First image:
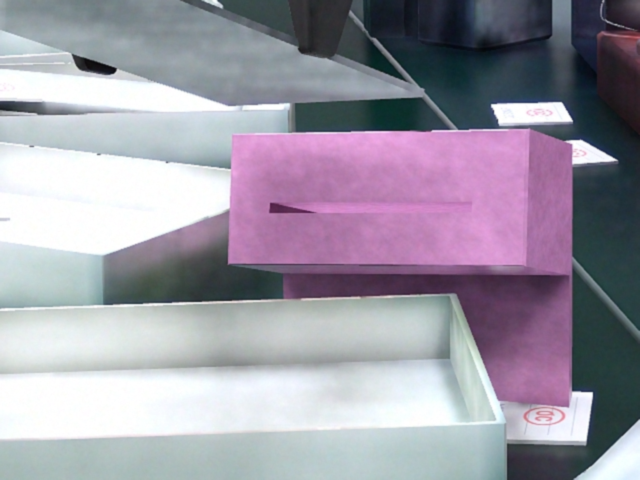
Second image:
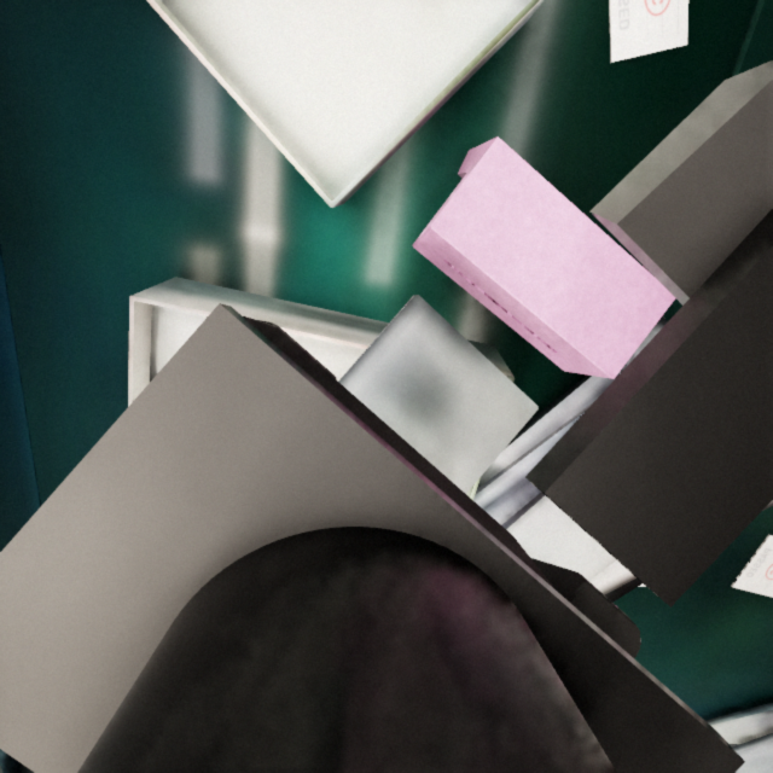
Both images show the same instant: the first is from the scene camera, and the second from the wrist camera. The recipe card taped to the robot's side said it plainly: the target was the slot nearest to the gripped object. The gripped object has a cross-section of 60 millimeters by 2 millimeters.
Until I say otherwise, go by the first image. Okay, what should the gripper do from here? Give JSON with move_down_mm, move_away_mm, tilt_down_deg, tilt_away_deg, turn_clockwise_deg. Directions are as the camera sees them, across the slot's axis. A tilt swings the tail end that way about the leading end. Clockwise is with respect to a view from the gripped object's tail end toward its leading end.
{"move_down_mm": 25.8, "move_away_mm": -10.7, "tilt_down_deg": 1, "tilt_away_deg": -5, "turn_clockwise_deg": 1}
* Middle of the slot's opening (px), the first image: (369, 207)
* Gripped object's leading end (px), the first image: (325, 98)
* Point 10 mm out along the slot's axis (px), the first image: (355, 204)
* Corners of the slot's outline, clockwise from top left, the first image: (269, 202), (472, 201), (471, 212), (269, 213)
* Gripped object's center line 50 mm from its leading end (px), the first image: (235, 65)
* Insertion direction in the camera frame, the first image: [0.39, 0.07, 0.92]
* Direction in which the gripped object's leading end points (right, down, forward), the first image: [0.46, 0.12, 0.88]
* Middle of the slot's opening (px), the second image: (501, 307)
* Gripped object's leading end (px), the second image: (478, 351)
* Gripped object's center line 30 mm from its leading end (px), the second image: (422, 416)
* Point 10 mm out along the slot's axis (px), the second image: (486, 326)
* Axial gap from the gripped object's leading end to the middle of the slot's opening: 24.3 mm
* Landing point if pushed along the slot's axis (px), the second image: (520, 295)
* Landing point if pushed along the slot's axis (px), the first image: (359, 109)

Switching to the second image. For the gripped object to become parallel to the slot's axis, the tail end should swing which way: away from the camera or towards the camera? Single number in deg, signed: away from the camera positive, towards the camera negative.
+3

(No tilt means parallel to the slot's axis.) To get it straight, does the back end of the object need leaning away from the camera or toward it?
Away from the camera

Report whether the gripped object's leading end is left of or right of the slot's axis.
Right
